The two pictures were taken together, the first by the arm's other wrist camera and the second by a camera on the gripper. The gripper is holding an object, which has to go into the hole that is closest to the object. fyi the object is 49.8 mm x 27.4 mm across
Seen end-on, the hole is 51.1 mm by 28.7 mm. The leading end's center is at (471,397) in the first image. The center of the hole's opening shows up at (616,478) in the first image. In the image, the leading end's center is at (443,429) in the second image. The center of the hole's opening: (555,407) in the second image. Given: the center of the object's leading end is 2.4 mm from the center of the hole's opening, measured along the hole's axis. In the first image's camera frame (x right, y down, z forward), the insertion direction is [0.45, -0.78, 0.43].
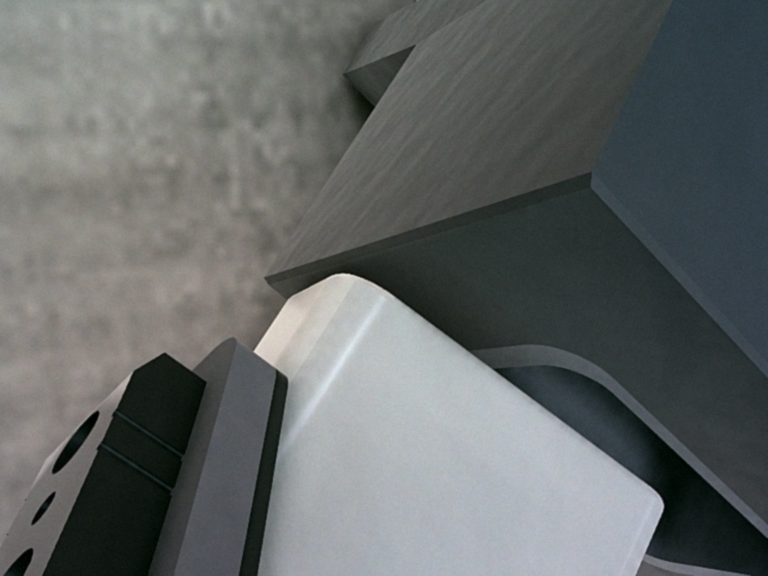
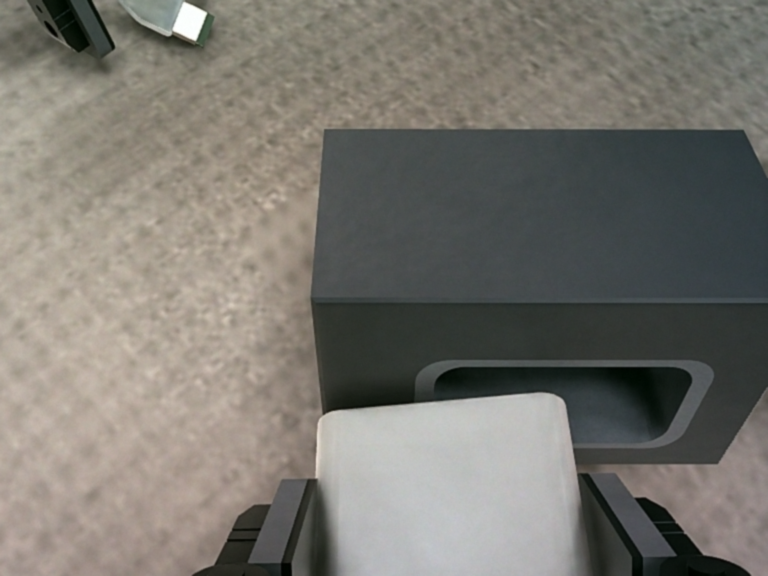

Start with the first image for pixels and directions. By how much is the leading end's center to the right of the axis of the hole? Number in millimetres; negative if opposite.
-21
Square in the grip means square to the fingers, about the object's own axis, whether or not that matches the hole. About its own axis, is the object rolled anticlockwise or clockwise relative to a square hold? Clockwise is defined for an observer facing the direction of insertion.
Anticlockwise
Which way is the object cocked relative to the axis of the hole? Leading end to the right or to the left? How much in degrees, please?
Right, 3°
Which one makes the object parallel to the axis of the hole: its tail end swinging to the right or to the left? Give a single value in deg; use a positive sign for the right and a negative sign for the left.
3
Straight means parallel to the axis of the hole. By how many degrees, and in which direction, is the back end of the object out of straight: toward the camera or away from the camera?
5°, away from the camera
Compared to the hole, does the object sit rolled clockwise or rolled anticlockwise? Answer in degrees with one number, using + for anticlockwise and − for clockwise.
10
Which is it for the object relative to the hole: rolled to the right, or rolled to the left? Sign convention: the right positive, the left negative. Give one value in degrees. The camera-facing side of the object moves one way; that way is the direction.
-10
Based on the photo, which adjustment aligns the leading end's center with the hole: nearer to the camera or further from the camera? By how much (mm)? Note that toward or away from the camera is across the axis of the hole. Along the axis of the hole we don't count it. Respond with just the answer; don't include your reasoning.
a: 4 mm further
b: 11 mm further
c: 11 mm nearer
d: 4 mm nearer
b
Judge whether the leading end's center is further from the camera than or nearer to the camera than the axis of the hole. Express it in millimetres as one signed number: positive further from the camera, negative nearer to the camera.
-11
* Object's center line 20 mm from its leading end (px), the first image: (392,541)
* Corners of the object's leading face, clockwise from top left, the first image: (281,298), (352,261), (686,510), (554,493)
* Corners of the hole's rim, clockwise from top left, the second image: (435,366), (700,366), (661,443), (429,443)
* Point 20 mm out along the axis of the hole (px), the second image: (571,497)
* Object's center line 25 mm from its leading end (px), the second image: (450,550)
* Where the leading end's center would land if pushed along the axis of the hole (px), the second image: (443,420)
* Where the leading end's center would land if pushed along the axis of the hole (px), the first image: (478,381)
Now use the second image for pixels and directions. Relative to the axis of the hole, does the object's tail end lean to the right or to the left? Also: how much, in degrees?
0°
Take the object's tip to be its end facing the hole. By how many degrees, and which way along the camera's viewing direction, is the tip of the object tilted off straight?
6° toward the camera
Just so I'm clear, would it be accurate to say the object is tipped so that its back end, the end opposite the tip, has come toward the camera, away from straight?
No
